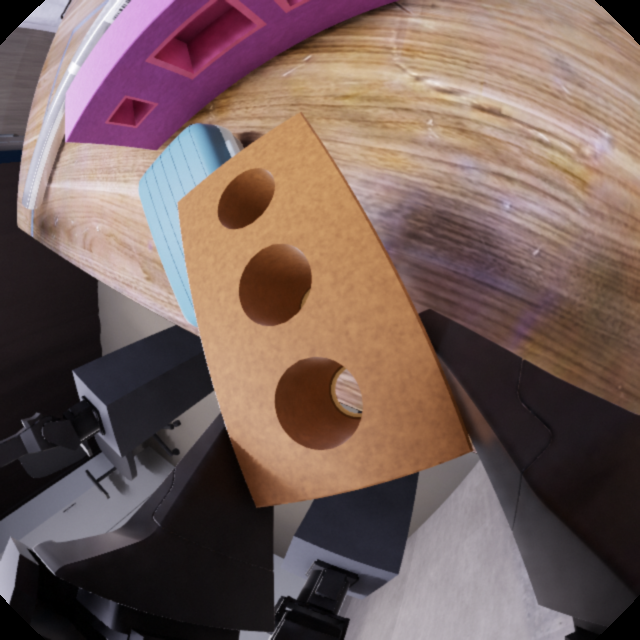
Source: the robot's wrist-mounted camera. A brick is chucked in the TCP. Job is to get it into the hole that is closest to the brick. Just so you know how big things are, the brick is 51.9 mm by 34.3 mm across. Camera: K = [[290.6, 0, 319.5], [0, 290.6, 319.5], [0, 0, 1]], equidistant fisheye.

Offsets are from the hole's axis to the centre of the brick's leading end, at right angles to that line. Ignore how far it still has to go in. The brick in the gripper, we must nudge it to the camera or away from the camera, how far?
Away from the camera, 25.3 mm.
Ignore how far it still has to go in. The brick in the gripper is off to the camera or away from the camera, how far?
To the camera, 25.3 mm.
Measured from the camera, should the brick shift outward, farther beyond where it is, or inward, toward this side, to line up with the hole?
Outward
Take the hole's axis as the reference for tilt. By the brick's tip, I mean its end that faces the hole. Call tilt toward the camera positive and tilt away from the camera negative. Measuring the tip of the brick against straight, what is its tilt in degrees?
-25°
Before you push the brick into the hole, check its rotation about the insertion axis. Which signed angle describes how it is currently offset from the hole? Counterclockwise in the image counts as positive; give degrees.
-9°
